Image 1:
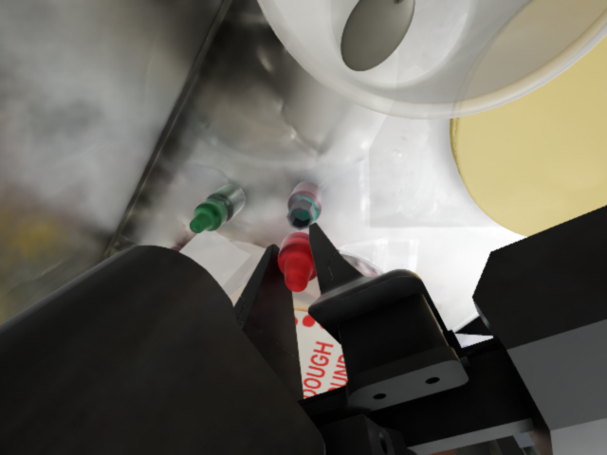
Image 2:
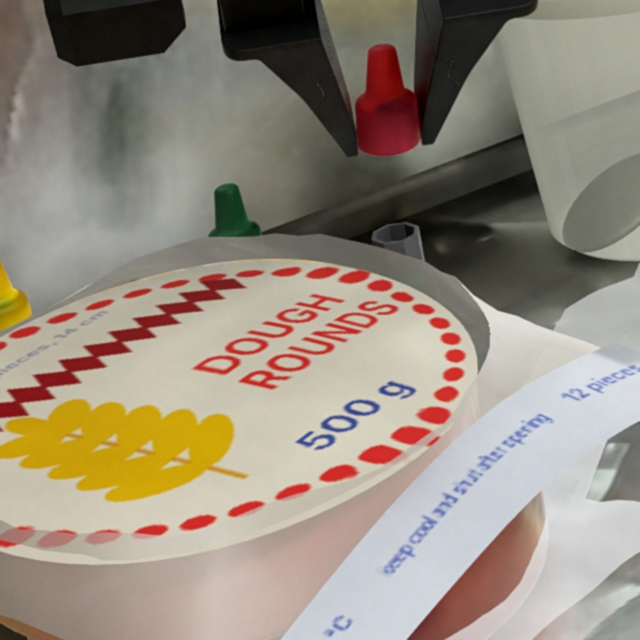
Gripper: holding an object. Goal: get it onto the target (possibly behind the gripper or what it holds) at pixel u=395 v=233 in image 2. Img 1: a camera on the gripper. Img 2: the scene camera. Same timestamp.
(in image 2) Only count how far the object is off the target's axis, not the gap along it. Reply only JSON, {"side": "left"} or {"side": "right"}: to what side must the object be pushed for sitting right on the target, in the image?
{"side": "left"}

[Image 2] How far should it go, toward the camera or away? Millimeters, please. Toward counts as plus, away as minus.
-7.1 mm

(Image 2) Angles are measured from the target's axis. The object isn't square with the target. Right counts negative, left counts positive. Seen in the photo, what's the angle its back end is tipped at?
-3°
